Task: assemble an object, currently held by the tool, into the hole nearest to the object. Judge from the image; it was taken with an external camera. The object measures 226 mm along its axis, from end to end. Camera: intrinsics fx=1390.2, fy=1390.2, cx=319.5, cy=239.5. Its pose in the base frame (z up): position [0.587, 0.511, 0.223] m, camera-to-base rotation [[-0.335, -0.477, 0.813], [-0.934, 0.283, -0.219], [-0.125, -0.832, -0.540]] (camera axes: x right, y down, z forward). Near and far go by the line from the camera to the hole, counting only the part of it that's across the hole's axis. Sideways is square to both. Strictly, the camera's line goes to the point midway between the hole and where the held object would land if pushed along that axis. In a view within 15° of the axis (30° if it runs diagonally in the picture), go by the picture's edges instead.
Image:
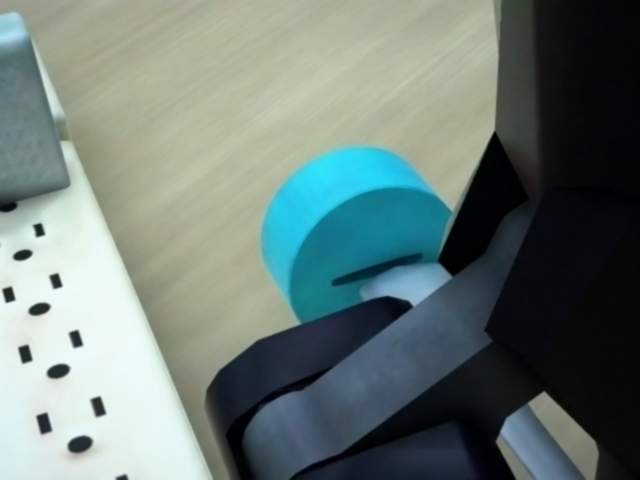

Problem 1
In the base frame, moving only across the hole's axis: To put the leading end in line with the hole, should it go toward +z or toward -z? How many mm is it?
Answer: 1 mm -z
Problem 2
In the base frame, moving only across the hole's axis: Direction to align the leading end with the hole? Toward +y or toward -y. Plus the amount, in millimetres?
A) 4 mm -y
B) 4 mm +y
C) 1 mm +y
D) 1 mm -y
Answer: B
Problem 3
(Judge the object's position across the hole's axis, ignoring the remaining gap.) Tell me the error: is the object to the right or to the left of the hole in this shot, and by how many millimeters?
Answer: To the right, 4 millimeters
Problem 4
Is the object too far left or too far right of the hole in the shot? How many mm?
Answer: Right, 4 mm
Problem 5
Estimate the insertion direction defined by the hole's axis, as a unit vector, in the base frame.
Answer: [1.00, 0.00, 0.00]
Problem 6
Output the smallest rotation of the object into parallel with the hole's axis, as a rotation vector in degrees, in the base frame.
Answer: [0, -2, 2]
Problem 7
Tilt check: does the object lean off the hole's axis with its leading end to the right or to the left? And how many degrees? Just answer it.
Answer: 1.3° right
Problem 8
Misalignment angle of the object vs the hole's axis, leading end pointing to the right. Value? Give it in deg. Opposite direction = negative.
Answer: 1.3
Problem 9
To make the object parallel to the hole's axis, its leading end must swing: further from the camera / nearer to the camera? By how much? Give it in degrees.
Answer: 3.0° nearer
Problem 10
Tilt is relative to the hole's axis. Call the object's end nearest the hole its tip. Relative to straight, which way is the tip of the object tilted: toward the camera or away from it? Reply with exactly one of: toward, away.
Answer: away
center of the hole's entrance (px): (377, 269)
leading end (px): (396, 269)
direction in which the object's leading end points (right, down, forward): [-0.29, -0.46, 0.84]
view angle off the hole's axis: 38.0°
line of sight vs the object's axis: 35.5°
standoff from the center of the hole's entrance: 3 mm
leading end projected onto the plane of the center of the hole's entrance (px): (391, 263)
